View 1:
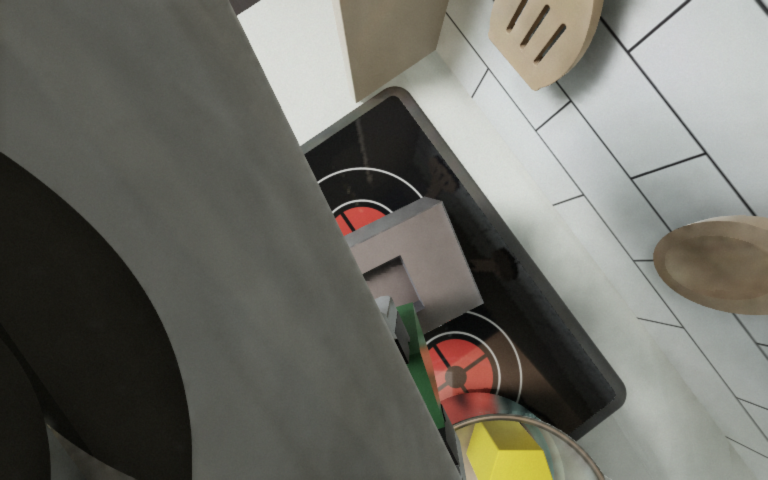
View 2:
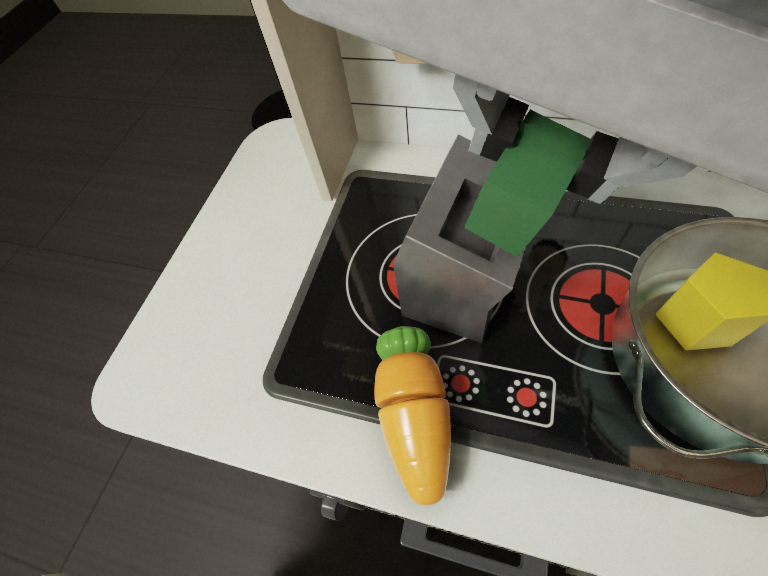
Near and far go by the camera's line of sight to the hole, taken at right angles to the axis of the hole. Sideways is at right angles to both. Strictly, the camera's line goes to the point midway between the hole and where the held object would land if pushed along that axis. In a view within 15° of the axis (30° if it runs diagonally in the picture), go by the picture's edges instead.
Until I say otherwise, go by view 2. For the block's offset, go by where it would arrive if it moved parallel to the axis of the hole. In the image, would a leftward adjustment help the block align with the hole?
Yes

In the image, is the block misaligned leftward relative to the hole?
No

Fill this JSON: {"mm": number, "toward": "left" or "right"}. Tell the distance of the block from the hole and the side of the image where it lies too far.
{"mm": 9, "toward": "right"}

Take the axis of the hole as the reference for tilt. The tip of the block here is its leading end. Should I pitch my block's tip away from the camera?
No.

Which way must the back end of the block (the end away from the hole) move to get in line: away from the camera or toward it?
Away from the camera

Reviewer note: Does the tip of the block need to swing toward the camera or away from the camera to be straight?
The tip needs to swing 11° toward the camera.

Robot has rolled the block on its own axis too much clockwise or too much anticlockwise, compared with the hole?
clockwise

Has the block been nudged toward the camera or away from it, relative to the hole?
Toward it

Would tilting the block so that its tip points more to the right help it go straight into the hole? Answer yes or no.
no

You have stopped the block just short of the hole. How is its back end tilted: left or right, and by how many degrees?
Left, 4°
